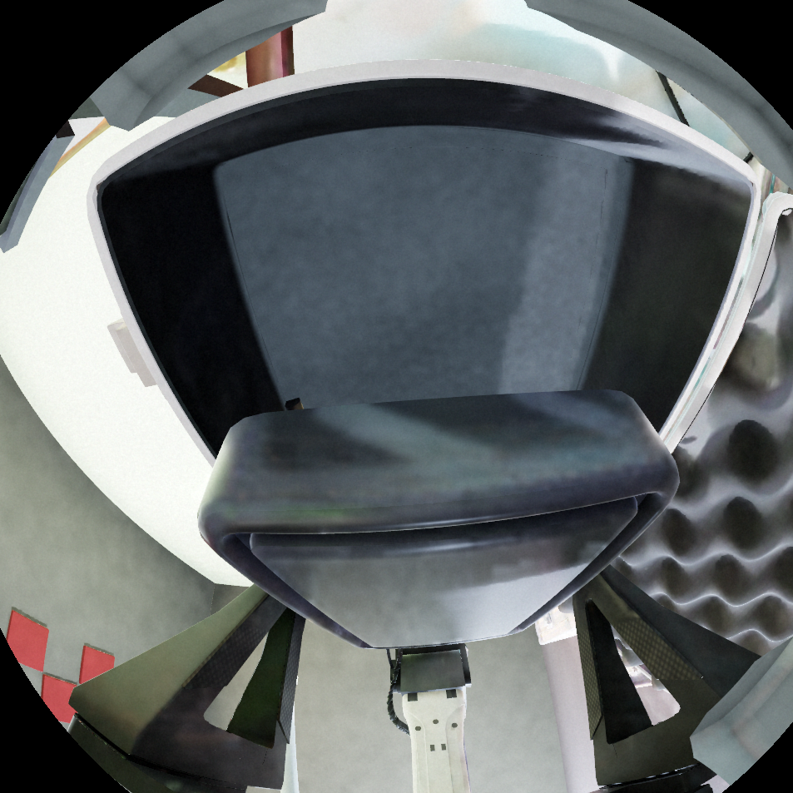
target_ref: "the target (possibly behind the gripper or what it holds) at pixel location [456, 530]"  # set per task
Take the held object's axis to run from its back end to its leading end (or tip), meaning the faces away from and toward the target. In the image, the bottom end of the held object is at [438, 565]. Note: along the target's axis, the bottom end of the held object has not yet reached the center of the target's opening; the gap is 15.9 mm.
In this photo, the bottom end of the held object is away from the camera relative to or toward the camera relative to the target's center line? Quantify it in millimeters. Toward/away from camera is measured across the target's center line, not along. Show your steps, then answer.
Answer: Leading end at [438, 565], target at [456, 530]
Gap along the axis ≈ 15.9 mm
Pushed straight in, it lands at [433, 524]
Its miss has a component of 9.5 px toward the camera
Scale that way ≈ 1.17 px/mm
Offset = 9.5 / 1.17 = 8.1 mm
Answer: toward, 8.1 mm
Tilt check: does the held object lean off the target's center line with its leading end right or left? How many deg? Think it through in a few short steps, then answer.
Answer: Leading end at [438, 565]
20 mm back along its center line: [445, 621]
If it were straight, that would be at [445, 622]
The difference has a component of 0.5 px left
At about 3.21 px/mm, that's 0.5 / 3.21 = 0.2 mm
Its back end leans asin(0.2 / 20) = 1° that way, so its leading end points right
Answer: right, 1 degree
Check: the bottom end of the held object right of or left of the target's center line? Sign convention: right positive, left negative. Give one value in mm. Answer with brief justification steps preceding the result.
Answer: Leading end at [438, 565], target at [456, 530]
Gap along the axis ≈ 15.9 mm
Pushed straight in, it lands at [433, 524]
Its miss has a component of 21.8 px left
Scale that way ≈ 2.69 px/mm
Offset = 21.8 / 2.69 = 8.1 mm
Answer: -8.1
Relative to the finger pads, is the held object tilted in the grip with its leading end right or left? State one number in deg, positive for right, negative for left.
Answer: -6
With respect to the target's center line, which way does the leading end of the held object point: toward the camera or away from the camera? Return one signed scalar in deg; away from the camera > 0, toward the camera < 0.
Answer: +1
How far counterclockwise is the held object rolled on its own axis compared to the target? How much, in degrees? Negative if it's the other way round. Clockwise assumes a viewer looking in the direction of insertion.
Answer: -1
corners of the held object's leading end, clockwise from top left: [200, 419], [657, 387], [516, 599], [354, 615]
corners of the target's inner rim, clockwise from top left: [95, 190], [755, 187], [538, 590], [352, 611]
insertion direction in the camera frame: [-0.09, -0.71, 0.70]
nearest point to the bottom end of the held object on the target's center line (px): [462, 569]
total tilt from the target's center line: 1 degree
